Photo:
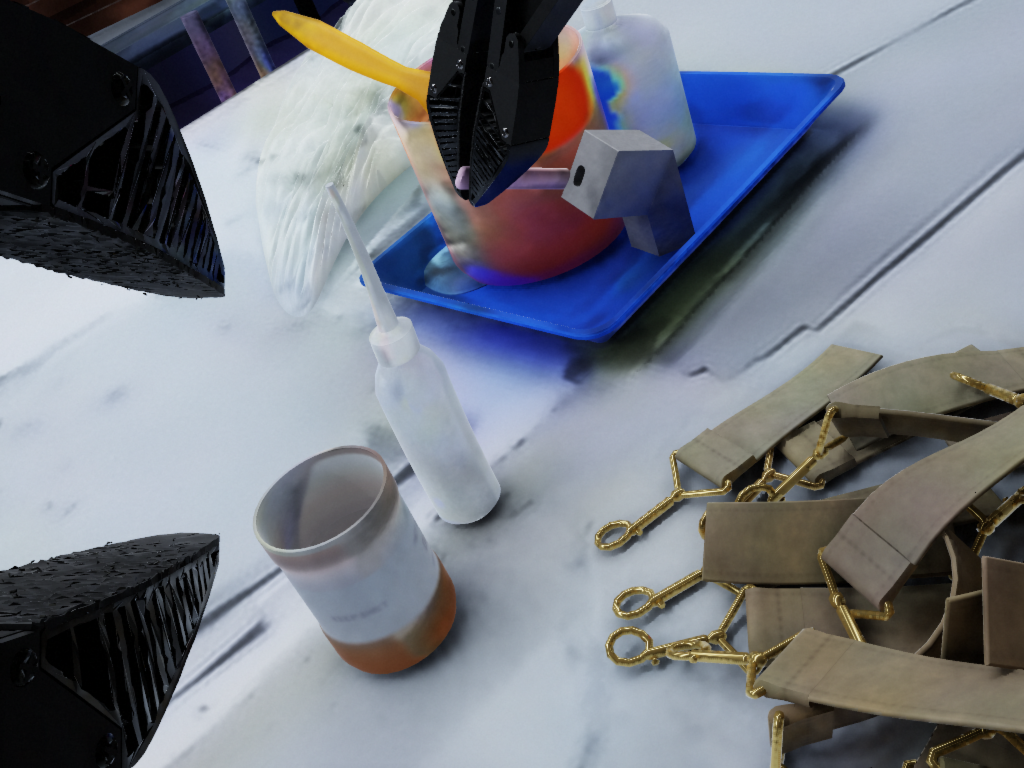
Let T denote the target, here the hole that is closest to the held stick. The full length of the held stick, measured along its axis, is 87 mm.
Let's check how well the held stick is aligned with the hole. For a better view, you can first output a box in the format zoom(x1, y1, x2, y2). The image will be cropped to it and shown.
zoom(520, 110, 640, 230)
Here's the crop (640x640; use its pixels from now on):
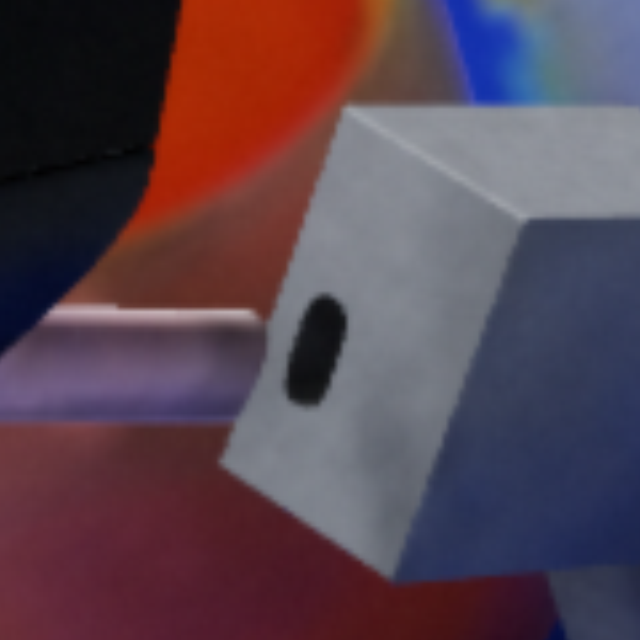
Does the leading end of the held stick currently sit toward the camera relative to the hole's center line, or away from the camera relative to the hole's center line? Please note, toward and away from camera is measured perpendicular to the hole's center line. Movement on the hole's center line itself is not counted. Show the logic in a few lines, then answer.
Leading end at [247, 367], hole at [315, 352]
Gap along the axis ≈ 14.6 mm
Pushed straight in, it lands at [337, 363]
Its miss has a component of 20.9 px toward the camera
Scale that way ≈ 6.91 px/mm
Offset = 20.9 / 6.91 = 3.0 mm
Final answer: Toward
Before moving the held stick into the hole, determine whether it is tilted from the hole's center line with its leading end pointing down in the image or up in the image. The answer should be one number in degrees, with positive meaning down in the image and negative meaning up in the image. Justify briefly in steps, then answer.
Leading end at [247, 367]
30 mm back along its center line: [63, 365]
If it were straight, that would be at [53, 376]
The difference has a component of 10.1 px up in the image
At about 9.86 px/mm, that's 10.1 / 9.86 = 1.0 mm
Its tail end leans asin(1.0 / 30) = 2° that way, so its leading end points down in the image
Final answer: +2
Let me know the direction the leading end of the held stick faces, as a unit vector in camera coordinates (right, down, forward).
[0.67, -0.14, 0.73]
